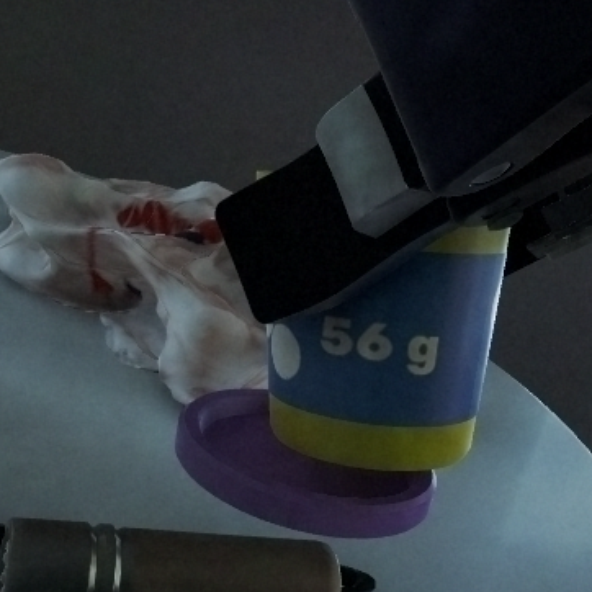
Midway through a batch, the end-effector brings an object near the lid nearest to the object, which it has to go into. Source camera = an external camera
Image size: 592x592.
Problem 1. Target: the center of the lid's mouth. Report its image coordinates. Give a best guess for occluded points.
[311, 441]

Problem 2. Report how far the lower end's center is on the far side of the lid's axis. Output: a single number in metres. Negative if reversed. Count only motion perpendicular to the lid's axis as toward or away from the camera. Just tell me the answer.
-0.0028

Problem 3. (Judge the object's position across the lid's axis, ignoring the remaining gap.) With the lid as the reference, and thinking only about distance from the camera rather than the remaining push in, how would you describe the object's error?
Closer to the camera than the target

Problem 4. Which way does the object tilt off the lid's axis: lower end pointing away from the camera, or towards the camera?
towards

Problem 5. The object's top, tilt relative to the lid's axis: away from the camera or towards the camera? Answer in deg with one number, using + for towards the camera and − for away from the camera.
-4

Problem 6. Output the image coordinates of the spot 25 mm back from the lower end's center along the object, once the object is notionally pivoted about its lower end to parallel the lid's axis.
[405, 312]

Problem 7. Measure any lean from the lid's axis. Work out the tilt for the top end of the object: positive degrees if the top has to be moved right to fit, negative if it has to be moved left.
+9°

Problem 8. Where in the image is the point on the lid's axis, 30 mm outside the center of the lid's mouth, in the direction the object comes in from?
[351, 293]

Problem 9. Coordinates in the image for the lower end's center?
[369, 438]

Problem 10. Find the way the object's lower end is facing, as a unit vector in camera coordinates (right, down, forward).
[-0.10, 0.98, 0.20]

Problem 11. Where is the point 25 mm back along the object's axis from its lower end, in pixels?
[384, 306]

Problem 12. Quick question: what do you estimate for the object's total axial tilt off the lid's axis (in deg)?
10°
